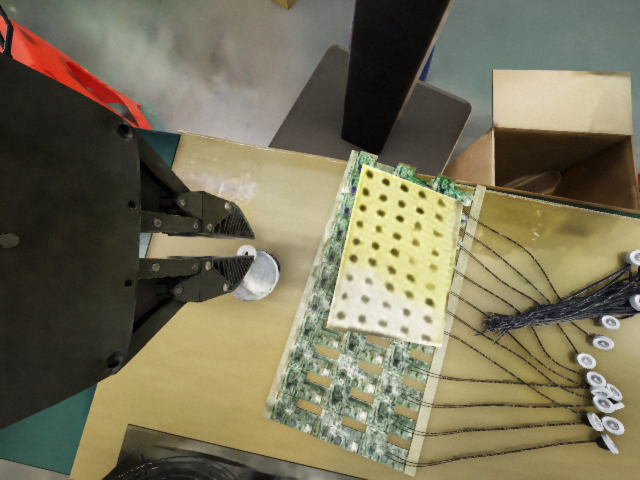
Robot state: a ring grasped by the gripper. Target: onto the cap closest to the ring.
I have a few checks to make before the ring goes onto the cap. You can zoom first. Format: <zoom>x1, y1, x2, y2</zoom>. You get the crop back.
<zoom>170, 190, 310, 330</zoom>
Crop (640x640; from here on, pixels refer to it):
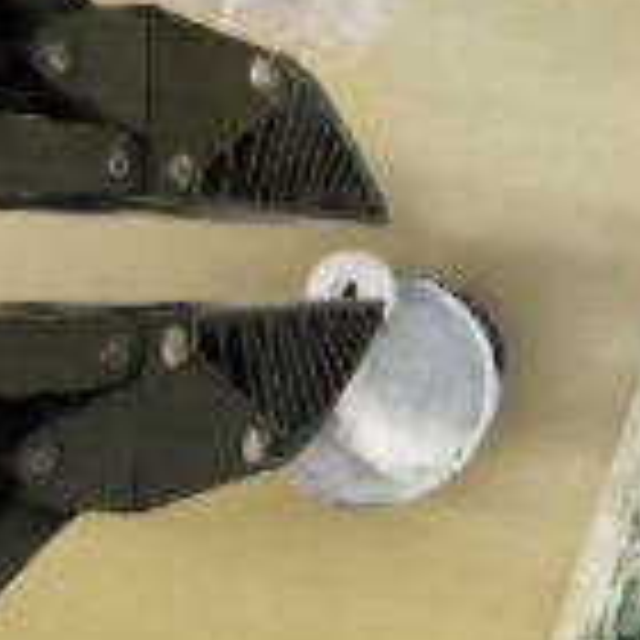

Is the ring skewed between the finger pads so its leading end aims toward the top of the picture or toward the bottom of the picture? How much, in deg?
Can't tell exactly from this view: somewhere between 7 degrees up and 34 degrees down. I'd look again from closer, or from another side.

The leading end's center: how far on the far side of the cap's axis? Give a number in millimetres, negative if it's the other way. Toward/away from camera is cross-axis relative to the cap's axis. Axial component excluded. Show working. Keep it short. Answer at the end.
Leading end at [356, 295], cap at [366, 386]
Gap along the axis ≈ 5.9 mm
Pushed straight on, it lands at [366, 297]
Its miss has a component of 13.7 px further from the camera
Scale that way ≈ 5.05 px/mm
Offset = 13.7 / 5.05 = 2.7 mm
=> 2.7

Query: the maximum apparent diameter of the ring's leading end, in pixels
85

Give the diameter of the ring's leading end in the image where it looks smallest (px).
75

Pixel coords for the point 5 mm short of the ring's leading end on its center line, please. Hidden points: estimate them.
[343, 292]

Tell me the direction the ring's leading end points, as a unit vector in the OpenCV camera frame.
[0.19, 0.17, 0.97]

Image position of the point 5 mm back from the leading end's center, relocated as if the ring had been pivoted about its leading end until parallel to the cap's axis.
[347, 293]
